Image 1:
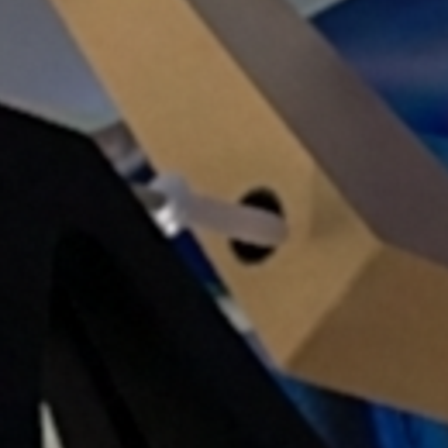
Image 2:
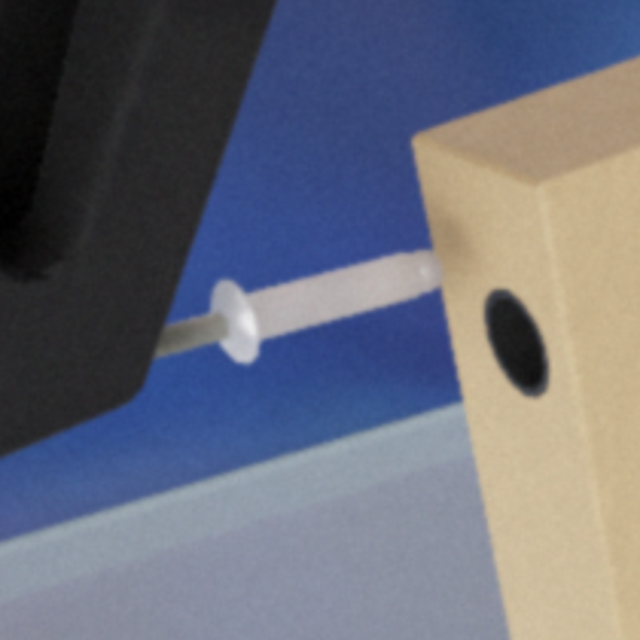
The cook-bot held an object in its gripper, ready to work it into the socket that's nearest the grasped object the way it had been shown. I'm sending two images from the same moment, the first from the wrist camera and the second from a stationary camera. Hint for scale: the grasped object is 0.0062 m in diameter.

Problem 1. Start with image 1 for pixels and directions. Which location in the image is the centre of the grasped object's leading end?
[282, 232]
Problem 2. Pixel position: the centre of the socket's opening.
[255, 225]
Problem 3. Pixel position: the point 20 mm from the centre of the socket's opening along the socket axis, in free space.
[123, 176]
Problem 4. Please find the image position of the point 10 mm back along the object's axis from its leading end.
[219, 216]
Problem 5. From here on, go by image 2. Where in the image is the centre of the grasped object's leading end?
[440, 266]
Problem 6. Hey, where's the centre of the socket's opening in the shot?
[516, 343]
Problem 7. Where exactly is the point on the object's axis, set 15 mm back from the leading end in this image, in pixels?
[265, 313]
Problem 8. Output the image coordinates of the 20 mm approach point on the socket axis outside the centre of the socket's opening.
[287, 434]
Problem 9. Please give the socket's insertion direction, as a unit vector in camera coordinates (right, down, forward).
[0.77, -0.41, 0.49]
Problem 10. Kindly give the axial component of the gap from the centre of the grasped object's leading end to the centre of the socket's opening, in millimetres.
3.2
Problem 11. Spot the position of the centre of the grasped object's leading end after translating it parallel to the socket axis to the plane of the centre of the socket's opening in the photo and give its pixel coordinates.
[476, 253]
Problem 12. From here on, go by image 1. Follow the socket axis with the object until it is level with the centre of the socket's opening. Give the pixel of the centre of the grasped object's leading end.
[302, 240]
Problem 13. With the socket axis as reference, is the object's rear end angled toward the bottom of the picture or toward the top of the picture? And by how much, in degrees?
4 degrees down
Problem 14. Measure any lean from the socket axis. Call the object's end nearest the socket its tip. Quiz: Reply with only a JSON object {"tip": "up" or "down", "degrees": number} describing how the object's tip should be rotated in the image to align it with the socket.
{"tip": "down", "degrees": 4}
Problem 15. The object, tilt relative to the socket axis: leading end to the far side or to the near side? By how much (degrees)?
4 degrees to the far side
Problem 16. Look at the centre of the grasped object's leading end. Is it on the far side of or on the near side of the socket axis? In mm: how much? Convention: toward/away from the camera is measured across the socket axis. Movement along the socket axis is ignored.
7.4 mm to the near side
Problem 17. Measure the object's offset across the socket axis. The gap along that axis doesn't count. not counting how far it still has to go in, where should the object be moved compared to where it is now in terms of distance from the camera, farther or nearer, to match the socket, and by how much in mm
farther, 7.4 mm
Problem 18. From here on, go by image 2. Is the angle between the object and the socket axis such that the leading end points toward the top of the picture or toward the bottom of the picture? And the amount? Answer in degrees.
5 degrees down
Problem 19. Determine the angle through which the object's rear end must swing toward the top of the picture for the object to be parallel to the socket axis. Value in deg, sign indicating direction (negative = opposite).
-5
